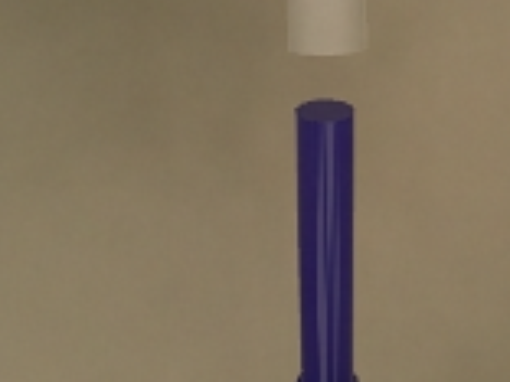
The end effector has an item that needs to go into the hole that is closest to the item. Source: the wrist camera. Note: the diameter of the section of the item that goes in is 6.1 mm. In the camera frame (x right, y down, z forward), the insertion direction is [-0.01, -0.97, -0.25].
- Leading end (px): [324, 110]
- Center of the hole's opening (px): [327, 48]
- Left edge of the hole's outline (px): [294, 49]
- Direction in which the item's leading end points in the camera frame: [0.00, -0.92, -0.40]
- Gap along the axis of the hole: 5.7 mm
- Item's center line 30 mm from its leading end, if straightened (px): [330, 367]
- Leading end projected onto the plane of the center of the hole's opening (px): [323, 55]

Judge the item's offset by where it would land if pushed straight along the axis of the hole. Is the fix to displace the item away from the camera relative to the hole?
Yes

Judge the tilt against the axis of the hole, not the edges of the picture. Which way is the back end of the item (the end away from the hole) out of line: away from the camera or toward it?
Away from the camera

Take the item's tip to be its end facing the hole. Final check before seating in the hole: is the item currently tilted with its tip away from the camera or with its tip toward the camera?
It is tilted with its tip 9° toward the camera.
